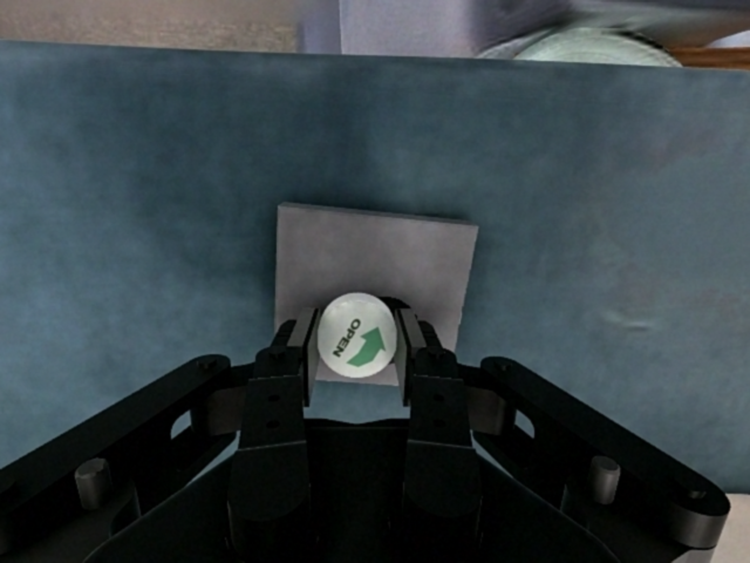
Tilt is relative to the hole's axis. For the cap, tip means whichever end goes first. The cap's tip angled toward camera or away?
away

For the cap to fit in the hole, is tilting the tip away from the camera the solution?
No

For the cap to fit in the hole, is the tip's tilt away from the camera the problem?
Yes

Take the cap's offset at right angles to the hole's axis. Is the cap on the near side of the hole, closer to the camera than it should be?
Yes

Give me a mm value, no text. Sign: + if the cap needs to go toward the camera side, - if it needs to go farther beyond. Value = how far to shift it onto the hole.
-3

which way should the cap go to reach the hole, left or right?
right

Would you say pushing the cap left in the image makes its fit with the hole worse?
Yes
